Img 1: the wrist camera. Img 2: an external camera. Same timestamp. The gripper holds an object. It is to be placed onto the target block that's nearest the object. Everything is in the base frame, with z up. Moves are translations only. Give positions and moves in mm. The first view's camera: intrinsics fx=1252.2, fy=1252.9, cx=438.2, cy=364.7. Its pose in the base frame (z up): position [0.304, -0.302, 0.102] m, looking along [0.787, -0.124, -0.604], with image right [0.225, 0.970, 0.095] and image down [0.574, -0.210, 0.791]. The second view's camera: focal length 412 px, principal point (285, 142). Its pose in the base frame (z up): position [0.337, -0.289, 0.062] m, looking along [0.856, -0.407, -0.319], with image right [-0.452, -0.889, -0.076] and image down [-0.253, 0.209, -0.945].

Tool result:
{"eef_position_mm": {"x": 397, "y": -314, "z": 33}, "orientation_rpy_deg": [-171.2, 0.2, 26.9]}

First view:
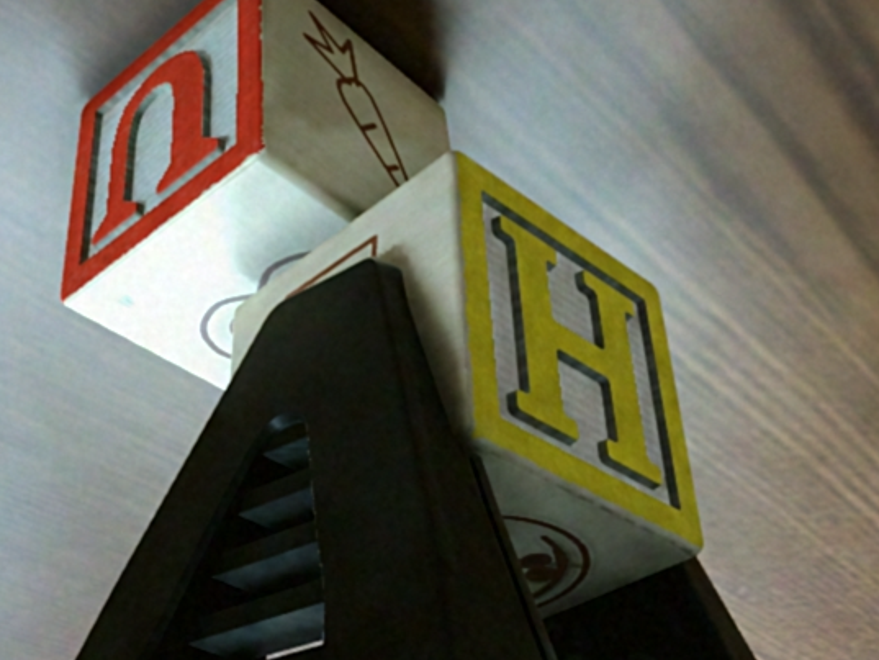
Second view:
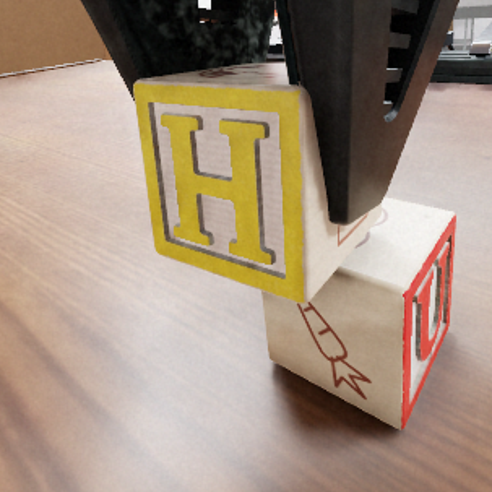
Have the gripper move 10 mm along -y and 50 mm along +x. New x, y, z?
{"x": 447, "y": -324, "z": 33}
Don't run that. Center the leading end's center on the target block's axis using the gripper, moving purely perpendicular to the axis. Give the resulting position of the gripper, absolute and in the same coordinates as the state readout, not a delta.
{"x": 396, "y": -332, "z": 33}
